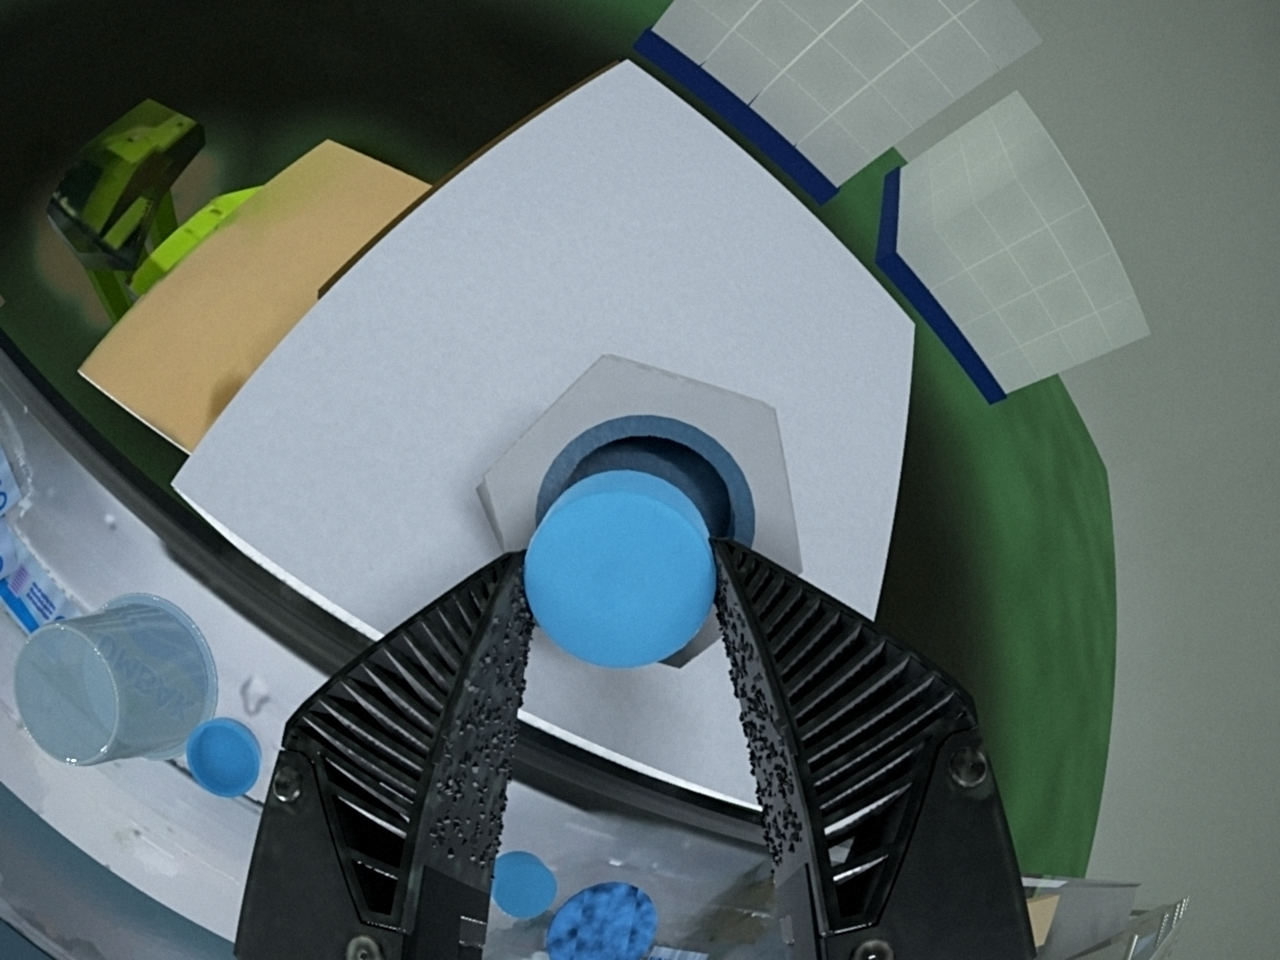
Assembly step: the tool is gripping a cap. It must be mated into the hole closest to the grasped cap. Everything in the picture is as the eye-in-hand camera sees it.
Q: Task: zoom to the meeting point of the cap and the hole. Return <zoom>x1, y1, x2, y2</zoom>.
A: <zoom>440, 310, 850, 720</zoom>
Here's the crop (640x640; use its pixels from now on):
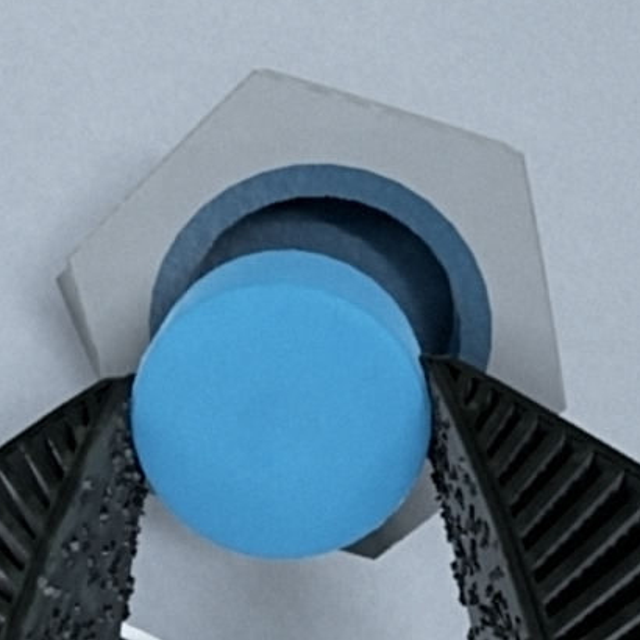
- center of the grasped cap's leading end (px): (286, 385)
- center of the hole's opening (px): (318, 337)
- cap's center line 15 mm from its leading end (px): (278, 427)
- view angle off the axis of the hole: 18°
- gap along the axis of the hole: 13.0 mm
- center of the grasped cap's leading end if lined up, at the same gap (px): (313, 370)
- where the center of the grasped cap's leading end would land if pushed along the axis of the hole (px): (294, 351)

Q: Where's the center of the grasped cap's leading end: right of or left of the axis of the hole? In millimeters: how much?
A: left, 2.8 mm

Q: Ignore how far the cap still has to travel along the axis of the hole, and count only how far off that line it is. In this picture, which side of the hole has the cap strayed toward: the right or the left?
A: It has strayed toward the left.

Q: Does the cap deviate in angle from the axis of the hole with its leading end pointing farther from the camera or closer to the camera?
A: farther

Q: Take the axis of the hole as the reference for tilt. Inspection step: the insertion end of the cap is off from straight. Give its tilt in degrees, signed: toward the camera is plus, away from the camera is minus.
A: -4°

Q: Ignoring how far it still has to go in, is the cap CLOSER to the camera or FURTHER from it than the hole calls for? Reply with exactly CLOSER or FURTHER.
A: FURTHER
